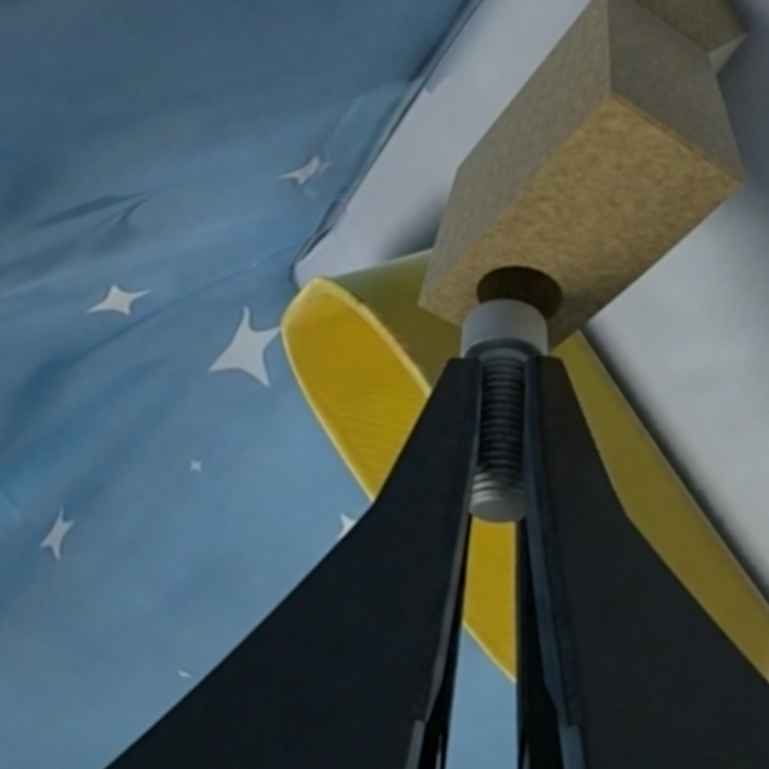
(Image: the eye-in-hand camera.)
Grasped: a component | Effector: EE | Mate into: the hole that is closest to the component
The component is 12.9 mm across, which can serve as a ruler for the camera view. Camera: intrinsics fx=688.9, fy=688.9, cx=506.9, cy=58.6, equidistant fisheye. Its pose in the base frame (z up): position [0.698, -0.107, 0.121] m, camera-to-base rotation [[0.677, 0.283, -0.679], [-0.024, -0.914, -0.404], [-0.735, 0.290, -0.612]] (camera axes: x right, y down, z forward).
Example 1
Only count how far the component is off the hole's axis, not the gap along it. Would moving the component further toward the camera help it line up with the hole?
Yes

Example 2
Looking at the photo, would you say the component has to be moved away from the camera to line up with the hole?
No

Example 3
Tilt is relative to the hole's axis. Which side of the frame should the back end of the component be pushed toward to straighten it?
Left

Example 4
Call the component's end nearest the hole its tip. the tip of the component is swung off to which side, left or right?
left

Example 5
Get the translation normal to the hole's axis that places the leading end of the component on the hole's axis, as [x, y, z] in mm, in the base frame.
[1.6, 2.8, -1.2]

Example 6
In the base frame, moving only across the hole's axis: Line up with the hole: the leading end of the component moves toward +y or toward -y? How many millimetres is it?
+y, 3 mm

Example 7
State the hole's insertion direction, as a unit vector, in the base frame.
[-0.65, 0.06, -0.76]

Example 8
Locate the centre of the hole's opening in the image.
[519, 296]

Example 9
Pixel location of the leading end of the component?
[504, 324]

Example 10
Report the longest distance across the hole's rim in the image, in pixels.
88 px

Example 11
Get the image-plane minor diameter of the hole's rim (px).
59 px

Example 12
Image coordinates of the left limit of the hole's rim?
[475, 289]

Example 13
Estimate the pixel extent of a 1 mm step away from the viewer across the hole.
4.2

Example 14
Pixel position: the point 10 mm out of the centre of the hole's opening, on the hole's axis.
[512, 344]

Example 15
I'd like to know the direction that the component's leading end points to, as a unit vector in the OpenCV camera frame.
[0.02, -0.46, 0.89]

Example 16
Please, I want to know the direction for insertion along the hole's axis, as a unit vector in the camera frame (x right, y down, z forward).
[0.11, -0.45, 0.88]

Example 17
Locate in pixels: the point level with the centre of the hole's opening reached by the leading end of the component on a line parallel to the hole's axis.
[507, 307]
